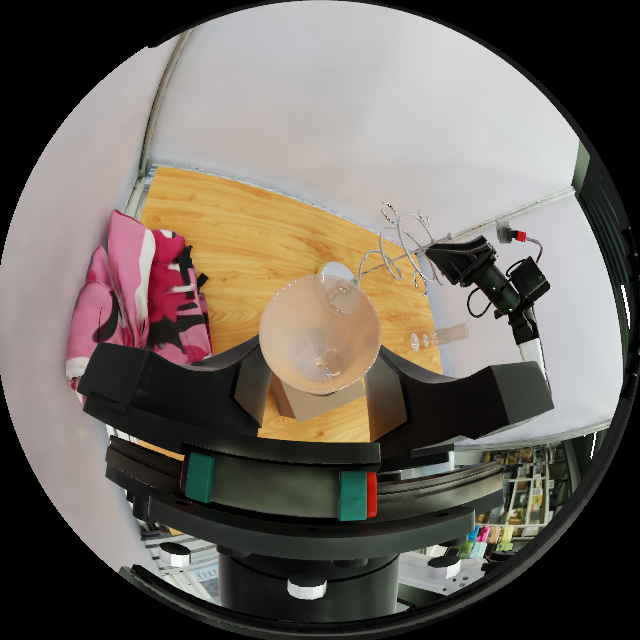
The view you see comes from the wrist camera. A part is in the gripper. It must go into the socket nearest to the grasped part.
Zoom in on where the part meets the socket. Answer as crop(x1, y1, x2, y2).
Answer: crop(250, 320, 360, 430)
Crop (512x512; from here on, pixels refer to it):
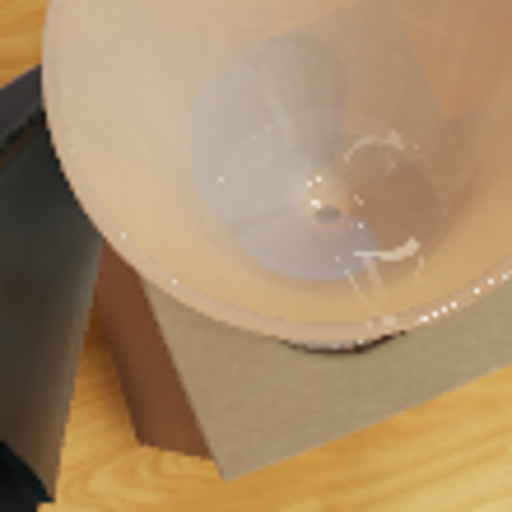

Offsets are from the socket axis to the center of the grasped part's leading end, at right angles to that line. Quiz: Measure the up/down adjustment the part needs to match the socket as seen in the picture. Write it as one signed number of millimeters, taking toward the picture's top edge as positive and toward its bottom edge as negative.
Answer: -3 mm

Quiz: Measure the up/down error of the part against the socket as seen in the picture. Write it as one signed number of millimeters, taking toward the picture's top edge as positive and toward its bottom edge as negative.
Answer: +3 mm
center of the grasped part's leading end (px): (327, 227)
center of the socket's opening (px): (334, 243)
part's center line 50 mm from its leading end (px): (327, 210)
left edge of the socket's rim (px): (220, 242)
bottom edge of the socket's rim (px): (334, 356)
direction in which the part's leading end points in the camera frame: [0.00, 0.30, 0.96]

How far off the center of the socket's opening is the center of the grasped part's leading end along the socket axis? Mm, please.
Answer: Unclear when looking along the axis: about 8 to 41 mm. A look from the side would help.
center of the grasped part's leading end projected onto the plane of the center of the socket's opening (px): (327, 233)
